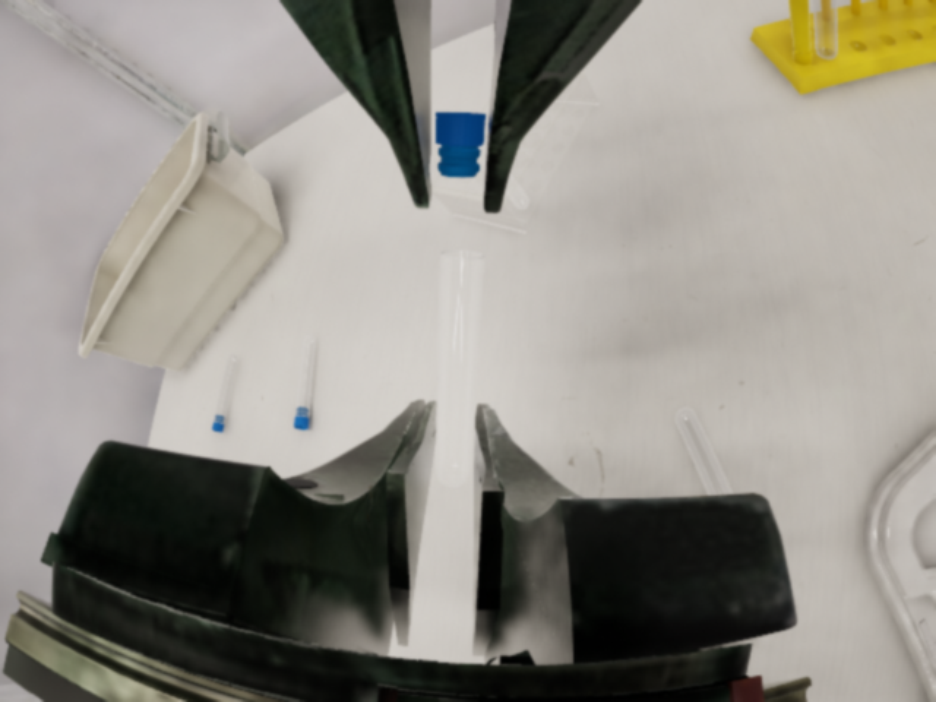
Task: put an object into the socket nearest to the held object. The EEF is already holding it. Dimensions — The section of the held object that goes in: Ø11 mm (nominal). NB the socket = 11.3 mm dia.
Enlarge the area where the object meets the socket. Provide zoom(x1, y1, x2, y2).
zoom(350, 80, 580, 310)
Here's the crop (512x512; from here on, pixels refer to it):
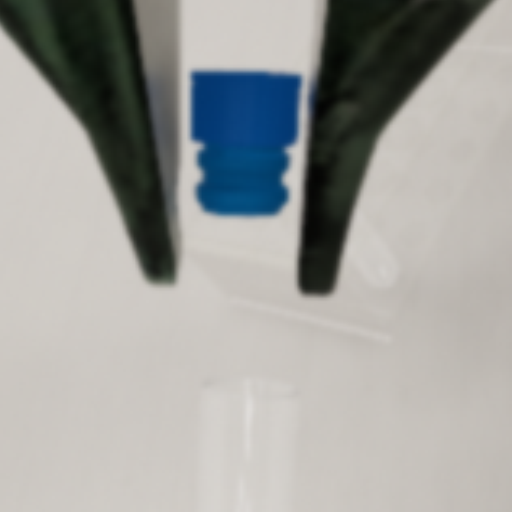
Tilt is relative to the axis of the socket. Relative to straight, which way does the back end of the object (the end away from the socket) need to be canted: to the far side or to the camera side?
Far side
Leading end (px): [241, 211]
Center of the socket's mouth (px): [250, 387]
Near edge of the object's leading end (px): [240, 217]
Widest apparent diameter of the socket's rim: 93 px
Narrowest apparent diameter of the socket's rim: 17 px
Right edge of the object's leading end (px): [287, 212]
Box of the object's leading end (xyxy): [195, 204, 287, 218]
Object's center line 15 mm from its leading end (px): [246, 86]
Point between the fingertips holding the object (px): [247, 202]
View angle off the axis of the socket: 80°
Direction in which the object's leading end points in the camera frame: [-0.04, 0.87, 0.50]
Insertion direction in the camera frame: [-0.05, 0.92, 0.38]
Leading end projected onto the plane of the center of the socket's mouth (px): [233, 386]
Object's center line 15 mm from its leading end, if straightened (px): [247, 87]
